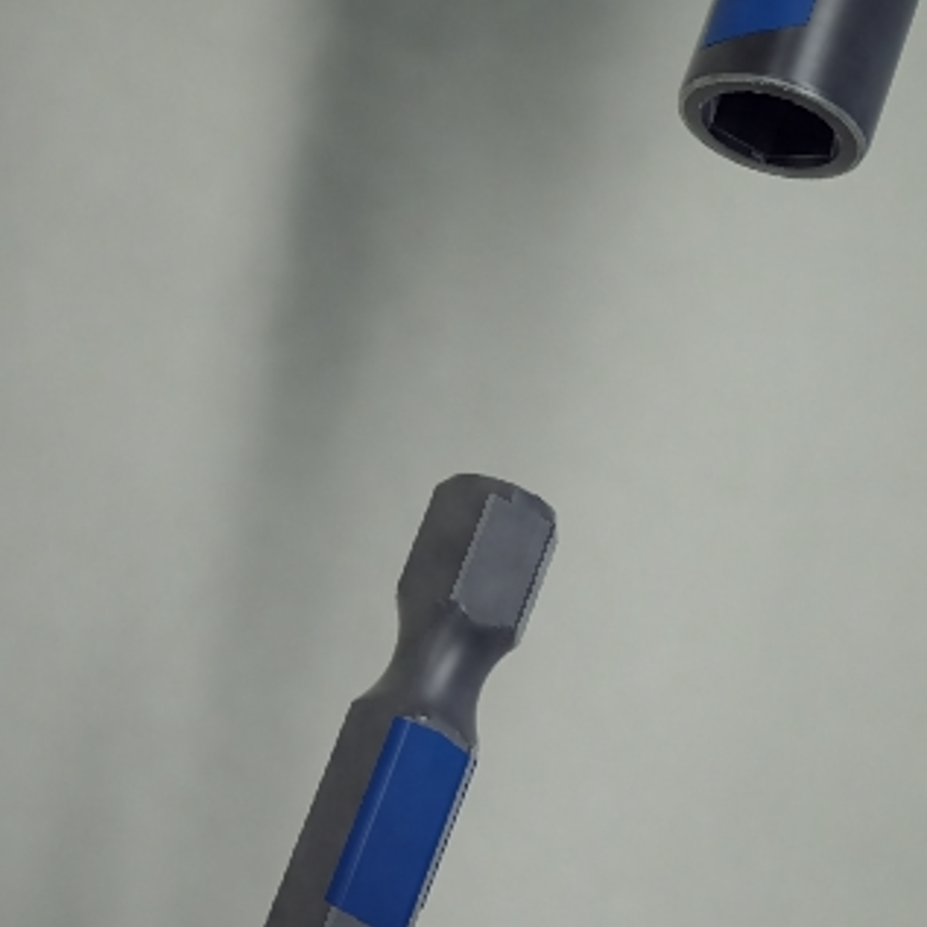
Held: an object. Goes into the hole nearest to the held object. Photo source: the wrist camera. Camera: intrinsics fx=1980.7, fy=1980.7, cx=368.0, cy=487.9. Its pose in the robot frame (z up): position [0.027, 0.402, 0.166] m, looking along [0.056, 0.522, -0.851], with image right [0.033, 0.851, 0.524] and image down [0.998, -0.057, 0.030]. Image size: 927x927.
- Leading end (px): (505, 493)
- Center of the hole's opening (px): (769, 131)
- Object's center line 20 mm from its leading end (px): (361, 871)
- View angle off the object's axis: 76°
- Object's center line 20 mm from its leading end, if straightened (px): (365, 872)
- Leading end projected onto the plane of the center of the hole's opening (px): (649, 105)
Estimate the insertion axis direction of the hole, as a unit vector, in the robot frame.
[-0.88, 0.47, -0.04]
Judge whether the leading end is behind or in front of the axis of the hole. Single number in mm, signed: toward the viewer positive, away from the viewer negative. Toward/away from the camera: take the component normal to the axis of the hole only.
-1.6
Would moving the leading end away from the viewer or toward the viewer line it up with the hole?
Toward
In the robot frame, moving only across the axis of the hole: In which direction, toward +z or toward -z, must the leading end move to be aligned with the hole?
+z
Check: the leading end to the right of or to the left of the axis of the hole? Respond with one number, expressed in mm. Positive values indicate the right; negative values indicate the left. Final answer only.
-6.4
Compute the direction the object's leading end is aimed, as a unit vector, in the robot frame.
[-0.88, 0.48, -0.03]
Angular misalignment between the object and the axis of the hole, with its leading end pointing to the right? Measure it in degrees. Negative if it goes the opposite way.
1
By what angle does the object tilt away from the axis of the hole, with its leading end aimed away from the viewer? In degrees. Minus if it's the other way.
-1
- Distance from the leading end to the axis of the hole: 6.6 mm
